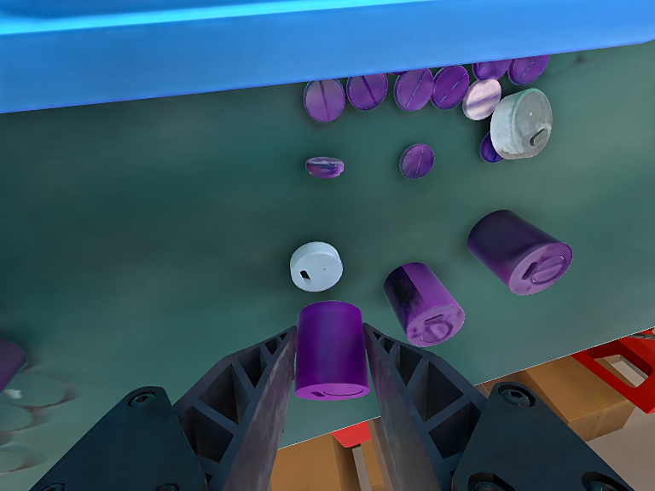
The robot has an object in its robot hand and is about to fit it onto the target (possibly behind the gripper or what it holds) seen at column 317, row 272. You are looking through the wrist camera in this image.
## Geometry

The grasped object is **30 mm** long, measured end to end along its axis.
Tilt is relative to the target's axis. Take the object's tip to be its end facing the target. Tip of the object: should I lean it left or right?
Left.
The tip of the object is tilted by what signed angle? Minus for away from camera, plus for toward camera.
+16°
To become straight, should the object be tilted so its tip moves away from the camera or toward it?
It should be tilted so its tip moves away from the camera.
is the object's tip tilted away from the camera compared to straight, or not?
no
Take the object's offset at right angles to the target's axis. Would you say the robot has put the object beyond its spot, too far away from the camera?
Yes
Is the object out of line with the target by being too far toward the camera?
No
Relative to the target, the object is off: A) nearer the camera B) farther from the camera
B
